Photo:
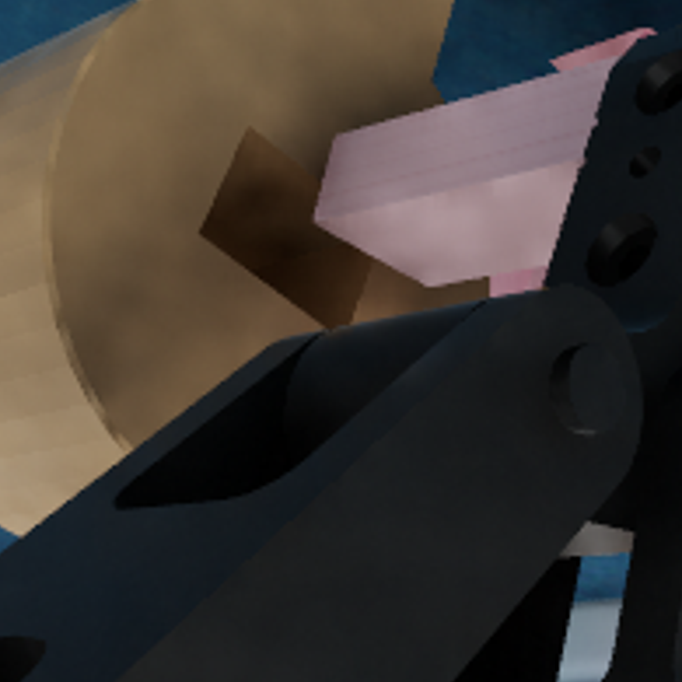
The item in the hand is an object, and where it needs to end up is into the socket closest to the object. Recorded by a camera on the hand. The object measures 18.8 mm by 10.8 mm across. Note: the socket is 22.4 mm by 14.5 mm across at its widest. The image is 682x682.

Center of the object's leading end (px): (382, 212)
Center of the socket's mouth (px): (296, 233)
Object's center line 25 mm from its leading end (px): (540, 175)
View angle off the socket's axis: 40°
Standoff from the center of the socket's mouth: 0.003 m
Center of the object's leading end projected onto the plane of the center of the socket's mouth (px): (366, 216)
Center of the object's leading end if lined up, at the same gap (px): (311, 228)
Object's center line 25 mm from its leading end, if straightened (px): (537, 167)
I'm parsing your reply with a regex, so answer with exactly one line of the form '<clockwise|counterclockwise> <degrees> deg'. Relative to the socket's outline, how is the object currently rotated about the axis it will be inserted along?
counterclockwise 9 deg
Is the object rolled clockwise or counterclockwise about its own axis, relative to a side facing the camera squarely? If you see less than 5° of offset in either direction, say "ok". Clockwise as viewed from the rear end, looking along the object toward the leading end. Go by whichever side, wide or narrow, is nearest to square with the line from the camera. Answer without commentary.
Clockwise
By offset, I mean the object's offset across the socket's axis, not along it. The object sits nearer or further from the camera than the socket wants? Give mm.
Further, 11 mm.
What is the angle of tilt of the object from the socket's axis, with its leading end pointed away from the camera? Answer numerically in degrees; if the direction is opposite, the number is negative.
0
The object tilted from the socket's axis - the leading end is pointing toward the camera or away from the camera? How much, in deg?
0°
